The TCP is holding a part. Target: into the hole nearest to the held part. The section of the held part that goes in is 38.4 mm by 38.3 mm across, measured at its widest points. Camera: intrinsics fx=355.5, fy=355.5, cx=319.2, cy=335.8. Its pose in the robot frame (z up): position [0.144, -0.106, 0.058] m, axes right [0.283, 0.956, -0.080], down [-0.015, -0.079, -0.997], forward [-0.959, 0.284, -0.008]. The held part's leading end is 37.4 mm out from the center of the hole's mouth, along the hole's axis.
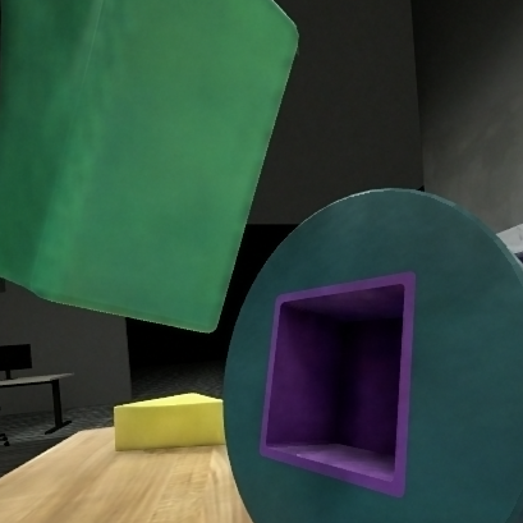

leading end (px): [203, 197]
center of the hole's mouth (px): [326, 375]
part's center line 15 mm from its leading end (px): [98, 146]
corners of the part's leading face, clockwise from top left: [191, 107], [311, 37], [222, 338], [139, 292]
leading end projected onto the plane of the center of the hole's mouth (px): [349, 268]
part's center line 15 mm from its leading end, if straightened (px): [99, 146]

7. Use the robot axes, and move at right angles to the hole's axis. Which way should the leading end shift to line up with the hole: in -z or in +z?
-z

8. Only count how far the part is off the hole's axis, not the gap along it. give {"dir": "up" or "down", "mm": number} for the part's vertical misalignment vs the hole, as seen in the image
{"dir": "up", "mm": 26}

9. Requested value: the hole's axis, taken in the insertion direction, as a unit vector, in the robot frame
[-0.48, 0.84, -0.23]

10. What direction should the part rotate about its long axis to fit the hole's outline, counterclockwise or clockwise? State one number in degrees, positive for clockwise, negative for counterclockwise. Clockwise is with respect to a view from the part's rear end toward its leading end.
-17

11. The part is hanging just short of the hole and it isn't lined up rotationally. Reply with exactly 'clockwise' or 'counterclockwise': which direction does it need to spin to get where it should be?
counterclockwise

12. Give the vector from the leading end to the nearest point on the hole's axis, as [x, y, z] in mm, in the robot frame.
[-1.2, -7.4, -24.6]

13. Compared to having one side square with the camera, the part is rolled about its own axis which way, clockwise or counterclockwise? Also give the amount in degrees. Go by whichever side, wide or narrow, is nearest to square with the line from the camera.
12° counterclockwise

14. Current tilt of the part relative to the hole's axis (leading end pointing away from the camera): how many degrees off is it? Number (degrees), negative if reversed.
-1

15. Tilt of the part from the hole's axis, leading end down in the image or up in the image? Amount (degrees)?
0°
